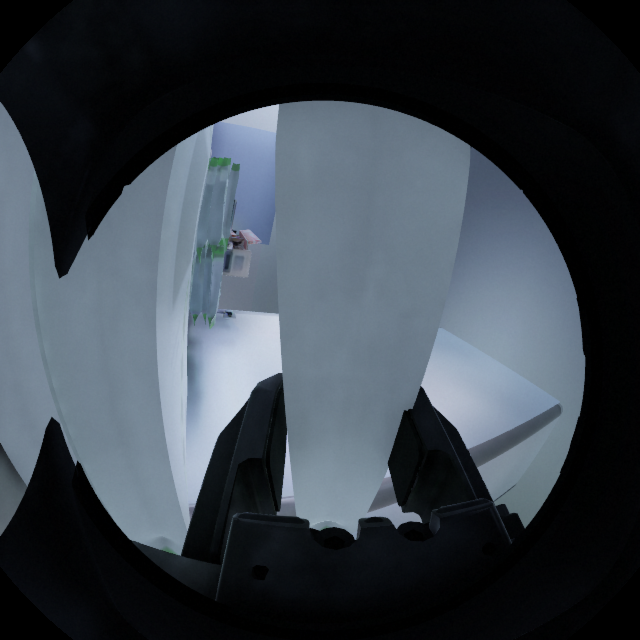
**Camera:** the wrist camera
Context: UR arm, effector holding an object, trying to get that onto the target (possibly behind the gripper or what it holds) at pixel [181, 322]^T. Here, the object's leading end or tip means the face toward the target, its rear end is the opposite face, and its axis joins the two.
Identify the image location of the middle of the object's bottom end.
x=299, y=329

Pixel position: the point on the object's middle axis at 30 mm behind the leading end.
x=361, y=331

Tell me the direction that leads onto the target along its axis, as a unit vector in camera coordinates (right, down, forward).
[-0.91, -0.07, -0.41]

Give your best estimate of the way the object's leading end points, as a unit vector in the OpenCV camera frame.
[-1.00, -0.03, -0.01]

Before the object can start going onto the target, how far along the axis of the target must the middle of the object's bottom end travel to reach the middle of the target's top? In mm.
56 mm

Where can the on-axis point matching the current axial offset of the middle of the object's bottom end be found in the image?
x=294, y=329

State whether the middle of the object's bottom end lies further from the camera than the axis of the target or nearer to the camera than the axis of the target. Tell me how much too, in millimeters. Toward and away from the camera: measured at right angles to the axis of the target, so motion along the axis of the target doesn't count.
Hard to tell from this view: somewhere between 31 mm nearer and 3 mm nearer. I'd look again from closer, or from another side.

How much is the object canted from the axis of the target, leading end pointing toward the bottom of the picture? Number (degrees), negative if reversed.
2

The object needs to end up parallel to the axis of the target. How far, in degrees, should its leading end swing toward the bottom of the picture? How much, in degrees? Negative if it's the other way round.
-2

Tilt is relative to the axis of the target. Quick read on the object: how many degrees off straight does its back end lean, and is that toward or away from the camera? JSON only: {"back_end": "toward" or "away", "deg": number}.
{"back_end": "toward", "deg": 24}

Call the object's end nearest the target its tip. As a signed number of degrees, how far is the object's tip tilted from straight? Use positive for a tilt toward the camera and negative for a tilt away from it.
-24°

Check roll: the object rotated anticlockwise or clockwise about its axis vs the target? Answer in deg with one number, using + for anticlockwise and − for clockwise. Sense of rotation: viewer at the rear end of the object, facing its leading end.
9

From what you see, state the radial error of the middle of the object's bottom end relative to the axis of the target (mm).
7 mm
